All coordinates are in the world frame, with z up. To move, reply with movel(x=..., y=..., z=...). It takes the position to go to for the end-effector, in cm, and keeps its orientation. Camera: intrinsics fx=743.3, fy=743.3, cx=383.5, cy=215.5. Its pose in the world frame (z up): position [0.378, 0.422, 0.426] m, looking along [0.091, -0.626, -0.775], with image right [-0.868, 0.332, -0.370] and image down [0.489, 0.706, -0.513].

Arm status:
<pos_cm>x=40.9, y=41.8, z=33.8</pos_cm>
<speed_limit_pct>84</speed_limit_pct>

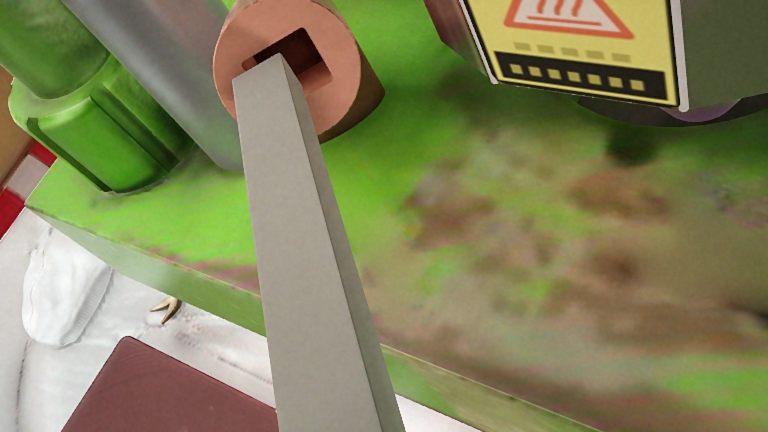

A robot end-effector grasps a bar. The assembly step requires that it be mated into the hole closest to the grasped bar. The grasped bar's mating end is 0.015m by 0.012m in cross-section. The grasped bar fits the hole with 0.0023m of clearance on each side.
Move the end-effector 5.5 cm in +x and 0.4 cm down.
movel(x=46.4, y=41.8, z=33.4)

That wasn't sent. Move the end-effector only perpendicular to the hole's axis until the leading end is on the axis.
movel(x=40.3, y=41.8, z=33.7)
